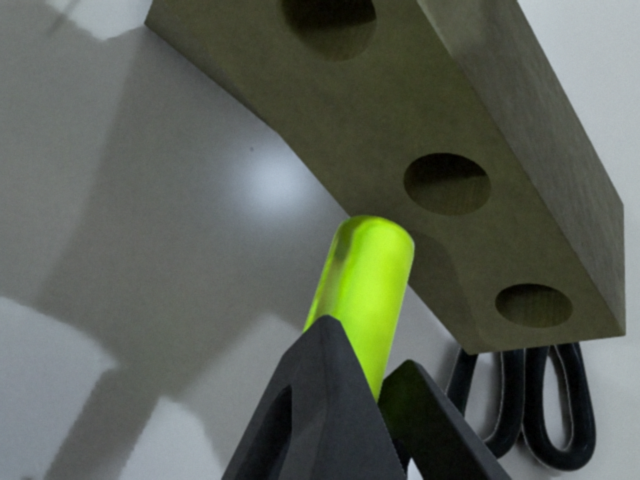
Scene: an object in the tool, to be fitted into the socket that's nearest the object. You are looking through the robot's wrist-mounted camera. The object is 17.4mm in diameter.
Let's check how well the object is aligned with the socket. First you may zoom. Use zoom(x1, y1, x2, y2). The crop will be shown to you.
zoom(210, 20, 560, 370)
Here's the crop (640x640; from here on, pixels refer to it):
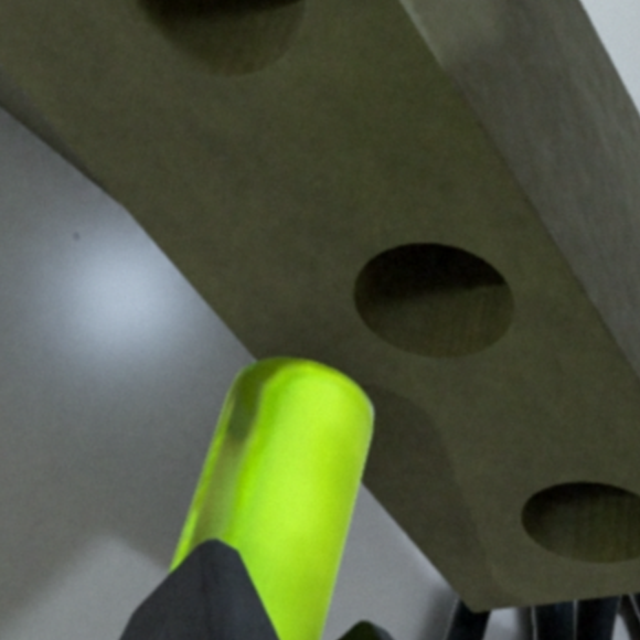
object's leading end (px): (304, 395)
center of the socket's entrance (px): (432, 302)
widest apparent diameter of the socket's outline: 162 px
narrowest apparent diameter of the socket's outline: 113 px
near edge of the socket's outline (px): (449, 245)
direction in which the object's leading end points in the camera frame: [0.28, -0.82, 0.50]
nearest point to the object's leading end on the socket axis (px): (417, 374)
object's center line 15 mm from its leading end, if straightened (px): (275, 497)
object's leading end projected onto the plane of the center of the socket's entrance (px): (324, 327)
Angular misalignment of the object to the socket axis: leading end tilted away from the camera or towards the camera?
towards
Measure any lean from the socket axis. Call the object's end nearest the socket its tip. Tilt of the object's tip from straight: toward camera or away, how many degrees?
Toward, 7°
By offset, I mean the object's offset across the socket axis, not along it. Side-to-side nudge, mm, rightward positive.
11.8 mm
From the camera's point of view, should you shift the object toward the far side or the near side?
The near side
